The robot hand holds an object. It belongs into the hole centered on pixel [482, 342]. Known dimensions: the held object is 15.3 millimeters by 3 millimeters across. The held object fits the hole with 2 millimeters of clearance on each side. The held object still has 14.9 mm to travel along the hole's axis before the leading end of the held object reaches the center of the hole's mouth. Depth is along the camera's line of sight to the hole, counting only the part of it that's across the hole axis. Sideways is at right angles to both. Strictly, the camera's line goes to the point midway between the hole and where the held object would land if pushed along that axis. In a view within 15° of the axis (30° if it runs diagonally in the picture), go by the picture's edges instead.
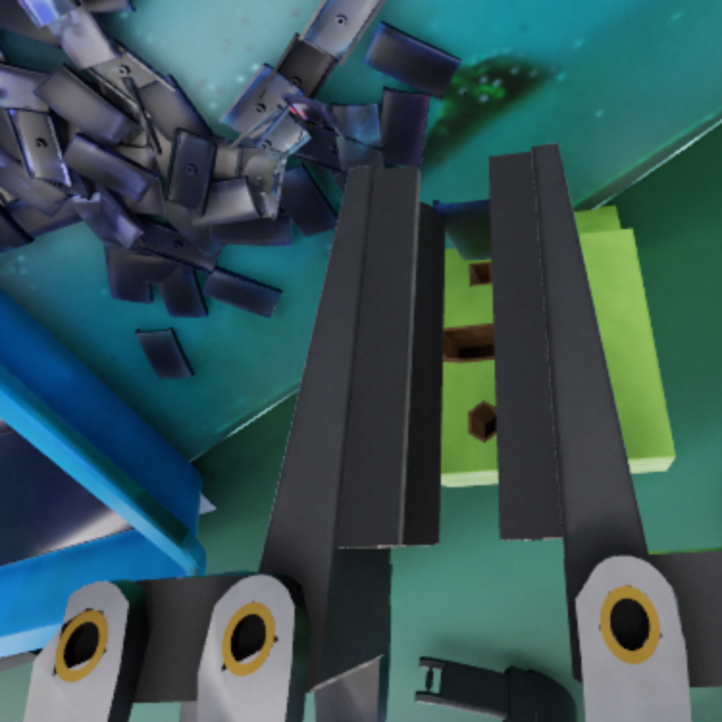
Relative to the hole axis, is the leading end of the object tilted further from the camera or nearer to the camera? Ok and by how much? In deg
0 deg
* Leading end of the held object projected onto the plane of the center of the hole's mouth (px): (505, 276)
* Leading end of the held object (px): (494, 254)
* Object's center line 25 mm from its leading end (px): (473, 208)
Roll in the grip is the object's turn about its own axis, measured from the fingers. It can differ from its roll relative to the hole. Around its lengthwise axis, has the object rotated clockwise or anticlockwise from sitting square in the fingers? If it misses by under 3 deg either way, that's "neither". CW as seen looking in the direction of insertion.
neither
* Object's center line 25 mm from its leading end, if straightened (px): (472, 207)
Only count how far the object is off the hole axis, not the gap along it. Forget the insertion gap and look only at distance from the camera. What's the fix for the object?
Move it toward the camera.
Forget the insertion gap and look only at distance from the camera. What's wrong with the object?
Too far from the camera.
